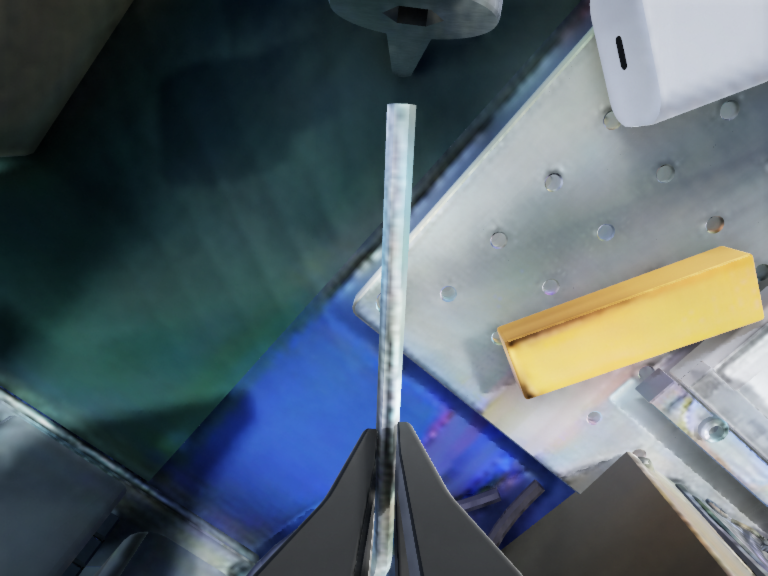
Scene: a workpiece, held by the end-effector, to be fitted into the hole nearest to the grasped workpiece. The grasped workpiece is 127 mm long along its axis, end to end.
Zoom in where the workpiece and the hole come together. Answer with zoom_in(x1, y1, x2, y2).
zoom_in(270, 0, 600, 330)
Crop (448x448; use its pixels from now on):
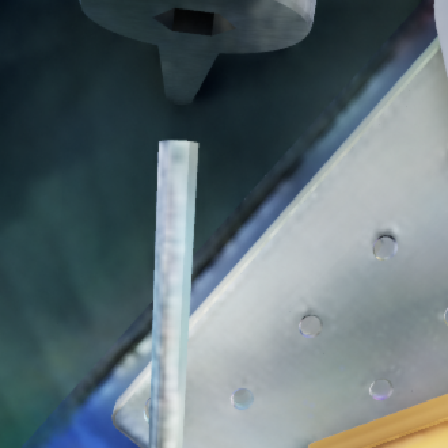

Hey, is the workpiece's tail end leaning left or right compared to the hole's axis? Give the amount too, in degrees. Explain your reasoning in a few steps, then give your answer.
Leading end at [178, 141]
30 mm back along its center line: [169, 347]
If it were straight, that would be at [154, 348]
The difference has a component of 14.6 px right
At about 6.4 px/mm, that's 14.6 / 6.4 = 2.3 mm
Its tail end leans asin(2.3 / 30) = 4° that way, so its leading end points left
Answer: 4° right

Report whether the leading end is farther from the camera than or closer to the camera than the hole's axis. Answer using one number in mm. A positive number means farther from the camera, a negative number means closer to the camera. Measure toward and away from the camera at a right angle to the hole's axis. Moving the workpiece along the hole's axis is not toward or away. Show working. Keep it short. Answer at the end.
Leading end at [178, 141], hole at [194, 22]
Gap along the axis ≈ 14.9 mm
Pushed straight in, it lands at [192, 23]
Its miss has a component of 0.9 px farther from the camera
Scale that way ≈ 2.2 px/mm
Offset = 0.9 / 2.2 = 0.4 mm
Answer: +0.4

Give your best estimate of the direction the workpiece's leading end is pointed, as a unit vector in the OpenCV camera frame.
[0.04, -0.95, -0.32]
